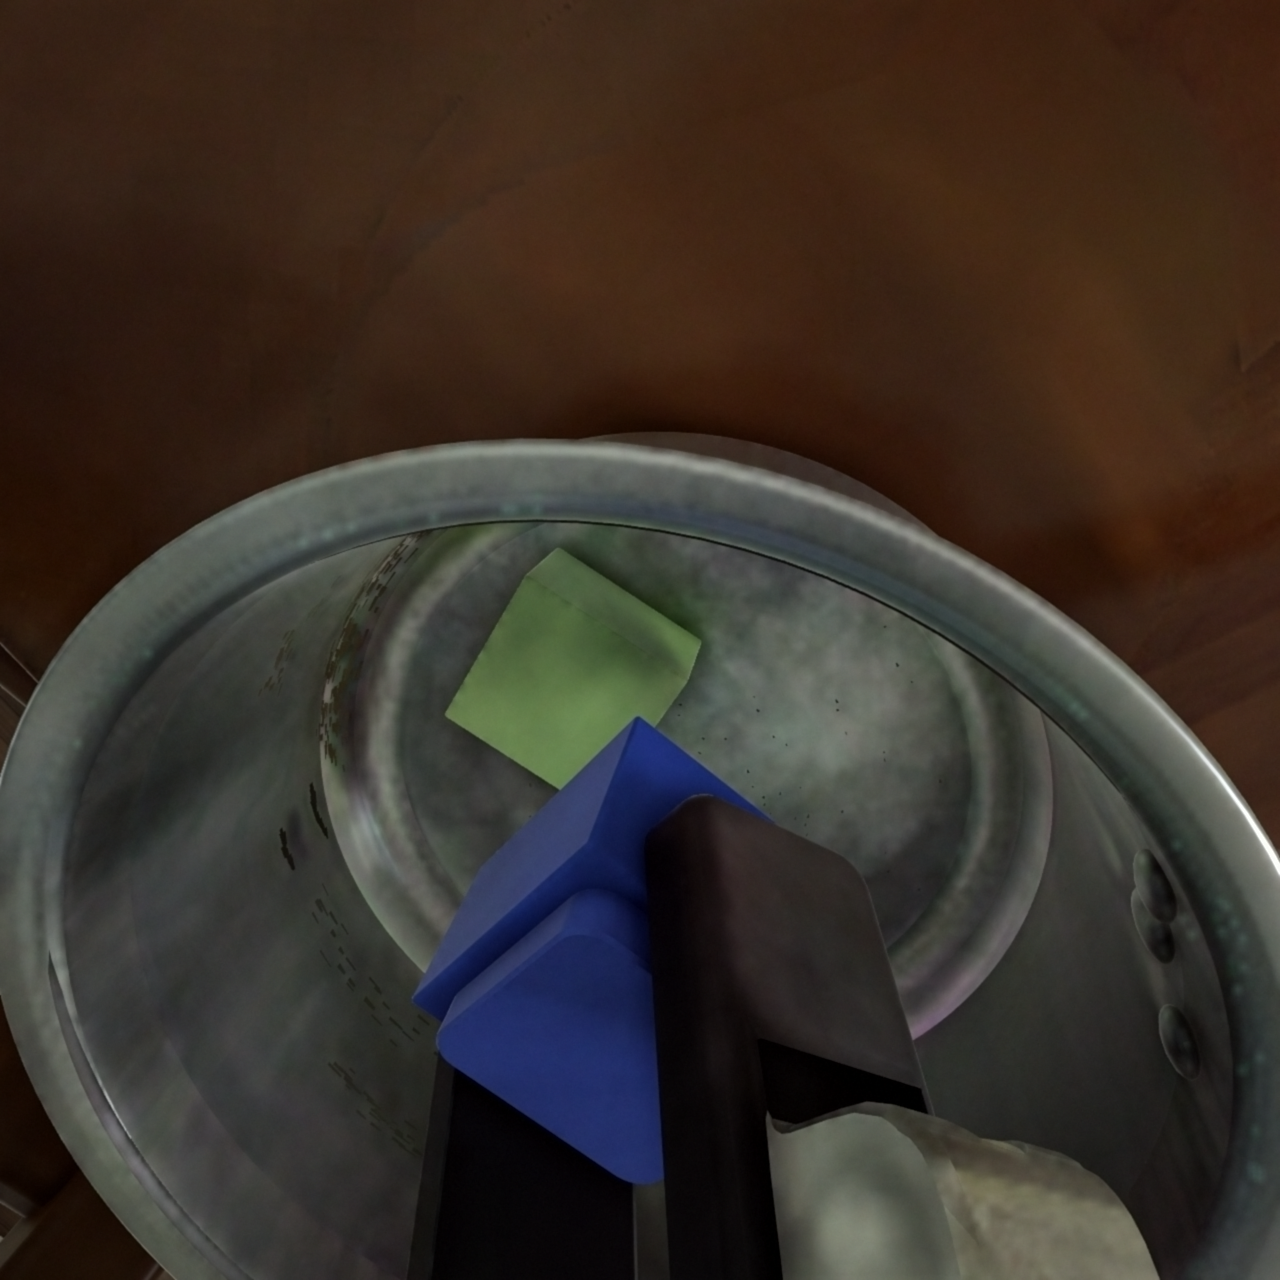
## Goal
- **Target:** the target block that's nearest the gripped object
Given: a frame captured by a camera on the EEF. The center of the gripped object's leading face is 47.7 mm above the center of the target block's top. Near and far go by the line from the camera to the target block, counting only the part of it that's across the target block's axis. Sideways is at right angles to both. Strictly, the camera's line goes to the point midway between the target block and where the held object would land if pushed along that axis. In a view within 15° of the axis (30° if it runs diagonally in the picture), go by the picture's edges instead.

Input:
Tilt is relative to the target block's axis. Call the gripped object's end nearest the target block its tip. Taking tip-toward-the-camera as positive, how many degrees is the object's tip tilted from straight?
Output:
8.2 degrees
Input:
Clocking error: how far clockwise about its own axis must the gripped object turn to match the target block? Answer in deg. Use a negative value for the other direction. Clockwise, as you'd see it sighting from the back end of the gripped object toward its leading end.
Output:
-7.8
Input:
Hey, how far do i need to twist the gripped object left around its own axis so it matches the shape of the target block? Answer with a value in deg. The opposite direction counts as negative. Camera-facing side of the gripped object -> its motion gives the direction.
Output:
7.8
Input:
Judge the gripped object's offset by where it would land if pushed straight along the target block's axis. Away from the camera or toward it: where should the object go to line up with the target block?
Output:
Away from it
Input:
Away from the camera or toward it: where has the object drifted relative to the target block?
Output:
Toward it
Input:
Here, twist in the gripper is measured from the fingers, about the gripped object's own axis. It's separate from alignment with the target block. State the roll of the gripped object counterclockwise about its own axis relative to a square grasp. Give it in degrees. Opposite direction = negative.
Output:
-0.7
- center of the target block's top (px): (560, 699)
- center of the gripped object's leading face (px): (662, 879)
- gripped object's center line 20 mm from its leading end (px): (621, 1035)
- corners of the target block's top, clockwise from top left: (524, 573), (689, 680), (593, 813), (441, 716)
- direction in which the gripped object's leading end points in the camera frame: [0.22, -0.48, 0.85]
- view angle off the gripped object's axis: 45.9°
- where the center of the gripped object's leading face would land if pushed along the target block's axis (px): (708, 701)
